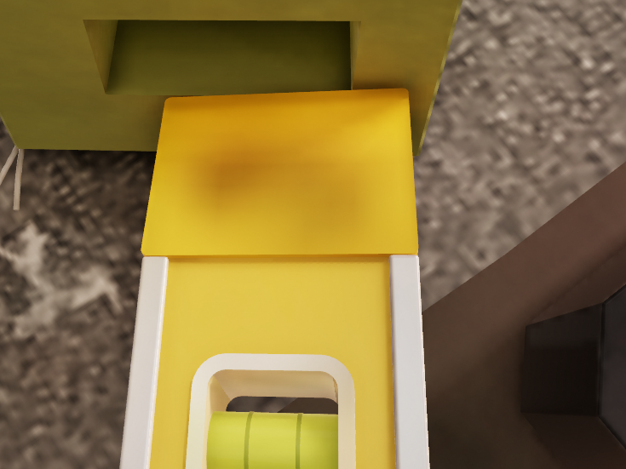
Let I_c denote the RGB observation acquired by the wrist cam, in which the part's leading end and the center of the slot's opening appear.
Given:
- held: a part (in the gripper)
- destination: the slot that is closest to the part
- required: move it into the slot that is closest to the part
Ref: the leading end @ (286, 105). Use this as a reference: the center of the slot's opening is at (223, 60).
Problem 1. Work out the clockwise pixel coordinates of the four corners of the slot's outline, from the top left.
(82, 19), (361, 21), (351, 97), (105, 94)

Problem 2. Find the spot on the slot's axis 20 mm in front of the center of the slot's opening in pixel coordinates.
(215, 170)

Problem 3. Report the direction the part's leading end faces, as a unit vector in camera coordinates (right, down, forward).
[0.06, -0.90, 0.44]

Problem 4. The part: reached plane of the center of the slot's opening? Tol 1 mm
yes

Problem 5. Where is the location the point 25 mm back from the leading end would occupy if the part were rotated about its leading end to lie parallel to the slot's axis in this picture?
(282, 240)

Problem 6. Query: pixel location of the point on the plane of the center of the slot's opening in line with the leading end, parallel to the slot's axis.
(286, 102)

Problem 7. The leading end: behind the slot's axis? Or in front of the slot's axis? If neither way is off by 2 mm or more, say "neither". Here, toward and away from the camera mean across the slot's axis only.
behind

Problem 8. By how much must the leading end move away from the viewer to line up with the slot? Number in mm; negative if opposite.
-10.1

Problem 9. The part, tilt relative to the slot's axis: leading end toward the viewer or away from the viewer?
toward

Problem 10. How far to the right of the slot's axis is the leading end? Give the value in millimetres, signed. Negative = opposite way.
10.3

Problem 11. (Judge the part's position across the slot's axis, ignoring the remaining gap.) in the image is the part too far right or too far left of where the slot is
too far right

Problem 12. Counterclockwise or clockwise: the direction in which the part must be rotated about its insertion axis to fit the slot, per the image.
clockwise

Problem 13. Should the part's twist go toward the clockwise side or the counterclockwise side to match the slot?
clockwise

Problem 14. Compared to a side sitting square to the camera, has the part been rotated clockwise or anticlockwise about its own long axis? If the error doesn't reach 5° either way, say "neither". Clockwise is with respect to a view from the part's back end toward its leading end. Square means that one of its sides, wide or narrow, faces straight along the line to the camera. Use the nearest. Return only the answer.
anticlockwise
